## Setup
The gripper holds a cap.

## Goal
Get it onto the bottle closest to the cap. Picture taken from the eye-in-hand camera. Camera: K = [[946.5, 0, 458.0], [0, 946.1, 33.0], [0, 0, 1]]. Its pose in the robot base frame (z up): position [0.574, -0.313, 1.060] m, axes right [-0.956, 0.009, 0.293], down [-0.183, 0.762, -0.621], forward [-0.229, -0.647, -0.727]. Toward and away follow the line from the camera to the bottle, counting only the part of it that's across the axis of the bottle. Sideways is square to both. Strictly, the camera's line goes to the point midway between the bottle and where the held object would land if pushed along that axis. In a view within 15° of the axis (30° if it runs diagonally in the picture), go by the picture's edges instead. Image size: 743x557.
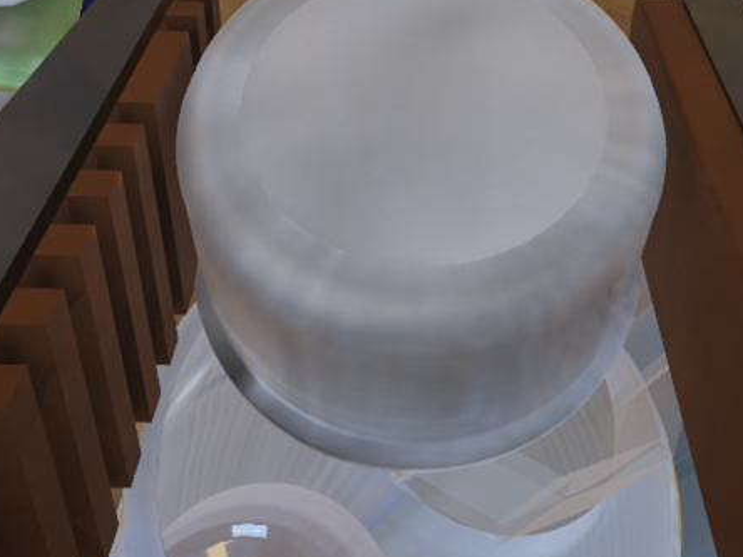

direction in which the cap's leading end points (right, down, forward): [-0.05, 0.65, 0.76]
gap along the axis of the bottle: 6.1 mm
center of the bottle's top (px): (552, 324)
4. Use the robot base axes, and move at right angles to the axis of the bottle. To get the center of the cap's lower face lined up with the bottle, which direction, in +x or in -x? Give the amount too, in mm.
-x, 12.2 mm
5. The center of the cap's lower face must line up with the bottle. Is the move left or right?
right
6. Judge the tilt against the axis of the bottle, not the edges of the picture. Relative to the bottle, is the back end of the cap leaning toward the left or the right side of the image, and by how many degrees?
Toward the left side, 12 degrees
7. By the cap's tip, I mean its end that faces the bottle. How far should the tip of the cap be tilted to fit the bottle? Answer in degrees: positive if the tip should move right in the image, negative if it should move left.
-12°
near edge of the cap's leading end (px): (276, 429)
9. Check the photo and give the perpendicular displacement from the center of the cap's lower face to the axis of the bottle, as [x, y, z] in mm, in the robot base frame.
[-12.2, 1.8, 0.0]
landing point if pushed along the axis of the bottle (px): (398, 282)
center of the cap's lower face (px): (419, 245)
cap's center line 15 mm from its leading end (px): (424, 119)
